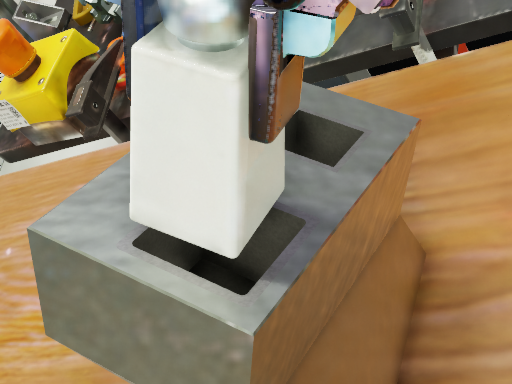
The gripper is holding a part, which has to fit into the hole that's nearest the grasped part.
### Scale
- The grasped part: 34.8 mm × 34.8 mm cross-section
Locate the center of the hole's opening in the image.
(221, 232)
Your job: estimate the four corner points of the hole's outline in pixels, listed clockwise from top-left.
(129, 244), (202, 179), (308, 221), (244, 297)
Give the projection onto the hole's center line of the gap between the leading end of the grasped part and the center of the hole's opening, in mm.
5.7 mm
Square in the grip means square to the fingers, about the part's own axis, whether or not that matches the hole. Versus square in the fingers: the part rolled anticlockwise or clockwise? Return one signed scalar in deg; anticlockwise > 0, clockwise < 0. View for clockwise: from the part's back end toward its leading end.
-1.2
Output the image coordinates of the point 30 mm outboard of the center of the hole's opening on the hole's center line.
(224, 148)
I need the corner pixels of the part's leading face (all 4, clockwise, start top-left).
(187, 154), (285, 188), (235, 261), (127, 220)
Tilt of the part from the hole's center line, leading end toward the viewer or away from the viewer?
away
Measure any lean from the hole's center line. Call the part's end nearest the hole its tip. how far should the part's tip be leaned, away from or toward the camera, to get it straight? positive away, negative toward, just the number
-4.5°
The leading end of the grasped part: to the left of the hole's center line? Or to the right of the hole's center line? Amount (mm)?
left, 3.9 mm
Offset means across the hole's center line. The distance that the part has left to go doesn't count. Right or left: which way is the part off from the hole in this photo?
It's off to the left.
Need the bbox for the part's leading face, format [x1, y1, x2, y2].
[127, 154, 285, 261]
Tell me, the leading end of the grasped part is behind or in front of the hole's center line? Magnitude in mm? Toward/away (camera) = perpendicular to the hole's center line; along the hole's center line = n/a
behind, 6.3 mm
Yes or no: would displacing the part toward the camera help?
Yes
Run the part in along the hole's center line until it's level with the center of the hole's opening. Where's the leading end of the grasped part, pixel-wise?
(209, 218)
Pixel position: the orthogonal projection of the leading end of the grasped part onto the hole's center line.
(222, 217)
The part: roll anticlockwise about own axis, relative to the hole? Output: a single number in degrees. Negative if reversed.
+4.7
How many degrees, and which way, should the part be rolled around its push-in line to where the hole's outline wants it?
4.7° clockwise.
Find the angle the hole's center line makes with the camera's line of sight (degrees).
49.6 degrees
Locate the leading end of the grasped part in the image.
(209, 203)
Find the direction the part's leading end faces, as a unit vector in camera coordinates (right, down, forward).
[-0.05, 0.75, 0.66]
